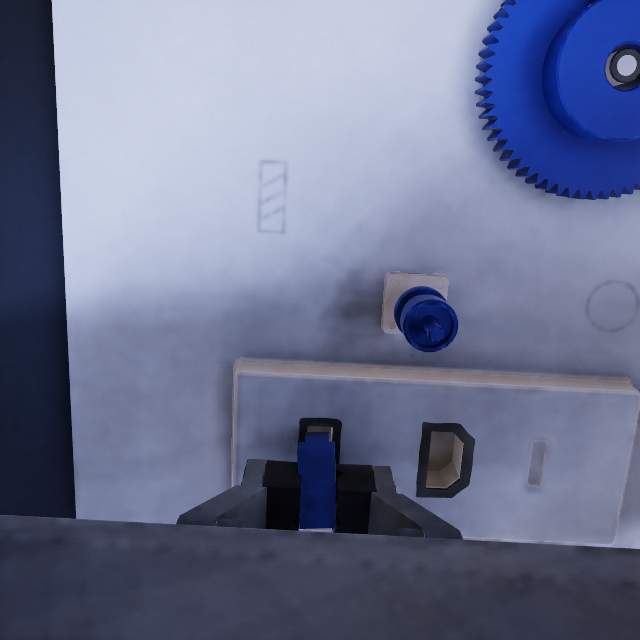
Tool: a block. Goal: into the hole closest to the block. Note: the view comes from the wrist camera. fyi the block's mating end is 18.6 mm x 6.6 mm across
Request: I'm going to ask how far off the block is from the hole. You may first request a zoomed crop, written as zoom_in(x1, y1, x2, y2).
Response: zoom_in(260, 360, 430, 530)
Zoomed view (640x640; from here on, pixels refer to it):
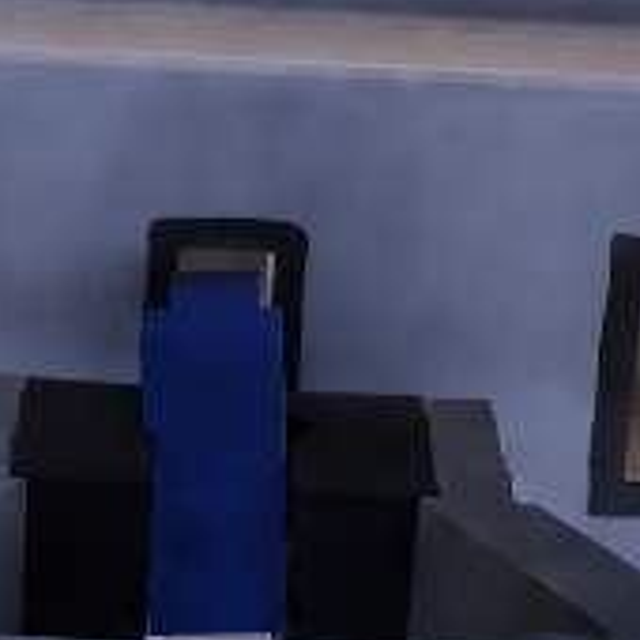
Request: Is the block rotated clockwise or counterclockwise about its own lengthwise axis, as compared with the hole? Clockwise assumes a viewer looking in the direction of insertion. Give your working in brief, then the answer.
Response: Across its leading end, its midline runs from x=175, y=383 to x=261, y=381
Matched to the hole, that would run from x=175, y=380 to x=261, y=384
So it's rolled about 5° counterclockwise
Answer: Counterclockwise
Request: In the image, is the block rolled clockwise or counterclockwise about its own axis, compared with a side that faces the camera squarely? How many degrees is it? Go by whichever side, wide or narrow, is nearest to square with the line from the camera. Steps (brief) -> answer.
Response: Across its leading end, its midline runs from x=175, y=383 to x=261, y=381
Square to the camera, that would run from x=175, y=382 to x=261, y=382
So it's rolled about 2° counterclockwise
Answer: 2 deg counterclockwise
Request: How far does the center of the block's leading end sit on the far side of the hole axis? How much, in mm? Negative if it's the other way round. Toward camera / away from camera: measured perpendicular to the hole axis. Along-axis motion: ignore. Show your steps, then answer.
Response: Leading end at x=218, y=382, hole at x=220, y=365
Gap along the axis ≈ 4.3 mm
Pushed straight in, it lands at x=218, y=356
Its miss has a component of 8.3 px closer to the camera
Scale that way ≈ 11.82 px/mm
Offset = 8.3 / 11.82 = 0.7 mm
Answer: -0.7
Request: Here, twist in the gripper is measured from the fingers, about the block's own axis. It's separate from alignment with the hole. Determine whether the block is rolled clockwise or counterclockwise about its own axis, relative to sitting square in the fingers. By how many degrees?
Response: 5 deg counterclockwise
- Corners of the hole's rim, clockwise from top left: x=178, y=246, x=275, y=251, x=262, y=480, x=166, y=476
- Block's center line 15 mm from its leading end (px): x=217, y=484
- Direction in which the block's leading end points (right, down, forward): [0.00, -0.25, 0.97]
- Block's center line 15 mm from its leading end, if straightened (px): x=217, y=482
